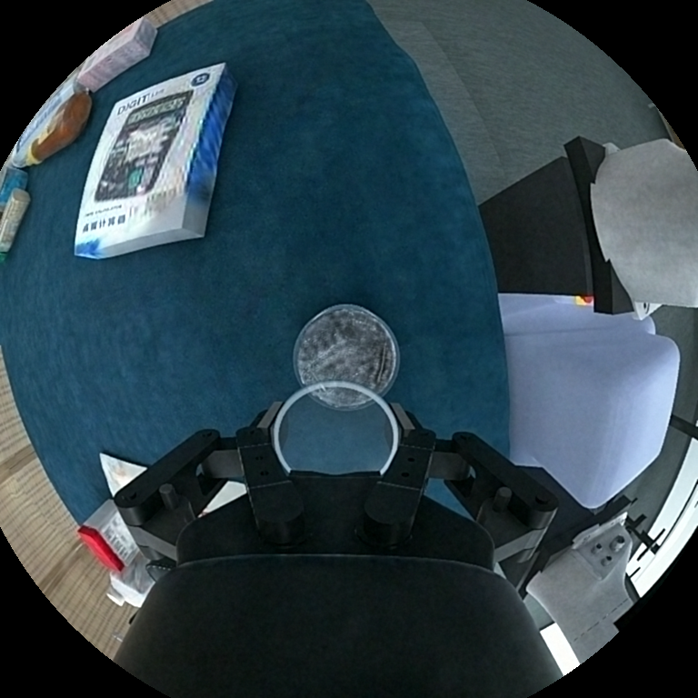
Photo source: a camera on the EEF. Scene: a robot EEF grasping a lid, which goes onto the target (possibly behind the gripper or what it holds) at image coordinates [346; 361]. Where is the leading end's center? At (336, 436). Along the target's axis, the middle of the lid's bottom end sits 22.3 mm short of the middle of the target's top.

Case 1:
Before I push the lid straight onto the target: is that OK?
No. Swing the lid's rear end 5° away from the camera, pivoting on its leading end. Shift the lid 4.4 mm right and 32.7 mm toward the camera. Then guide it straight on.
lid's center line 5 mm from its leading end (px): (335, 440)
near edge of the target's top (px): (348, 306)
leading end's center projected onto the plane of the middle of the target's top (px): (337, 417)
